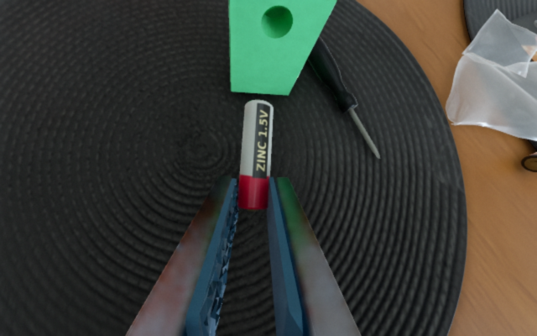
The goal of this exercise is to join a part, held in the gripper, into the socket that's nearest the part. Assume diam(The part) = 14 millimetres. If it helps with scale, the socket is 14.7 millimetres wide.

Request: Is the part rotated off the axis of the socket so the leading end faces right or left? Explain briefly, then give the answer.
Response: Leading end at (259, 106)
50 mm back along its center line: (252, 209)
If it were straight, that would be at (265, 209)
The difference has a component of 13.0 px left
At about 2.24 px/mm, that's 13.0 / 2.24 = 5.8 mm
Its back end leans asin(5.8 / 50) = 7° that way, so its leading end points right
So: Right
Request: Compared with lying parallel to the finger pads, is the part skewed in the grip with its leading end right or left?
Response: Right
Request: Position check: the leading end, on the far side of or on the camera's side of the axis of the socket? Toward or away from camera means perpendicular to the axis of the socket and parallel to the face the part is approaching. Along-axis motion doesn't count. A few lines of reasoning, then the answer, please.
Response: Leading end at (259, 106), socket at (276, 23)
Gap along the axis ≈ 33.5 mm
Pushed straight in, it lands at (255, 48)
Its miss has a component of 22.8 px away from the camera
Scale that way ≈ 1.88 px/mm
Offset = 22.8 / 1.88 = 12.1 mm
So: Far side
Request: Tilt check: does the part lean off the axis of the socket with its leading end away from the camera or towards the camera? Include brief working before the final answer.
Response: If it were straight, the part would be seen about 59° from end-on
It's seen about 61° from end-on
Its back end leans 61 - 59 = 2° away from the camera, so its leading end points towards the camera
So: Towards
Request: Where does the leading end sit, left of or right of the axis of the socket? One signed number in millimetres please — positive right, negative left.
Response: -11.3
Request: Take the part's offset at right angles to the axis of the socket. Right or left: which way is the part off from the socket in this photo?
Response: It's off to the left.
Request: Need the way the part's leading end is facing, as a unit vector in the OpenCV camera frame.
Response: [0.05, -0.99, 0.16]
